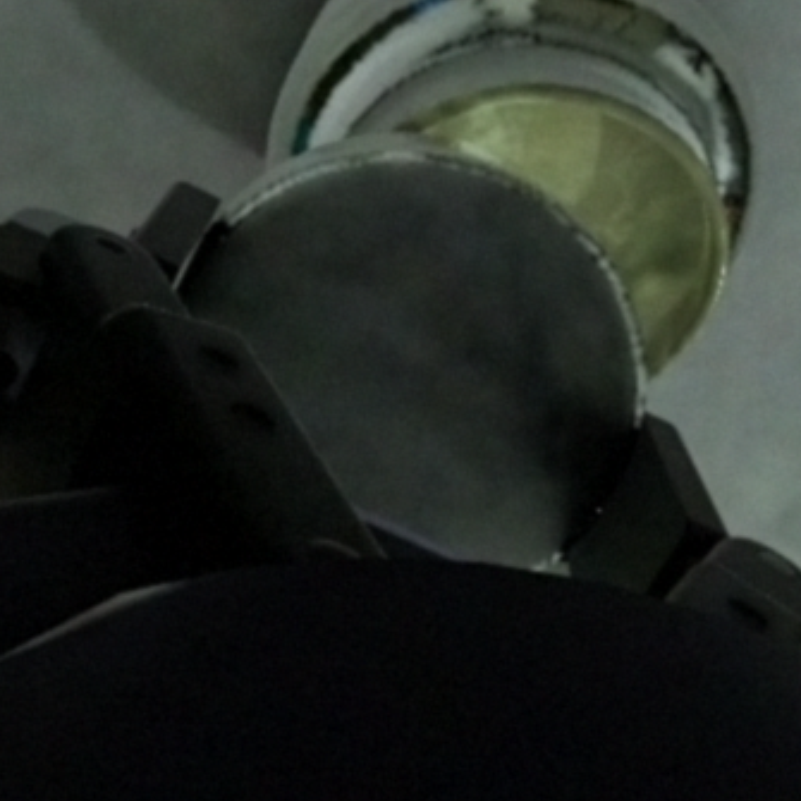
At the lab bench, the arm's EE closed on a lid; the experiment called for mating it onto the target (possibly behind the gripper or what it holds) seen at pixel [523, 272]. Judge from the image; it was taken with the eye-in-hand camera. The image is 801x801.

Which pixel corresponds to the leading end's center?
[399, 361]
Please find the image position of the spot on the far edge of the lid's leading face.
[417, 571]
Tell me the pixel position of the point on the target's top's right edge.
[733, 260]
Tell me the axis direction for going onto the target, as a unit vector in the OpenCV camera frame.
[0.02, -0.56, 0.83]
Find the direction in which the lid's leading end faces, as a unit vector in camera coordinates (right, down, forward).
[0.01, -0.26, 0.97]
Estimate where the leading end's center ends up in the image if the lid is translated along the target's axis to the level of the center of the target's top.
[400, 276]
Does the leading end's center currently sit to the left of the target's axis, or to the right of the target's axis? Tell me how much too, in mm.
18.4 mm left
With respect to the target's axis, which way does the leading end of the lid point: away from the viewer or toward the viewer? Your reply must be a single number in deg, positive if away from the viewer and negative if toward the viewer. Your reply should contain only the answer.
19.2
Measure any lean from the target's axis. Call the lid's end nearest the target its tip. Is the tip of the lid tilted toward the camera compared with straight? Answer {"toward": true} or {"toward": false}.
{"toward": false}
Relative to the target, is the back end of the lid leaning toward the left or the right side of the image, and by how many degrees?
Toward the right side, 1.9 degrees
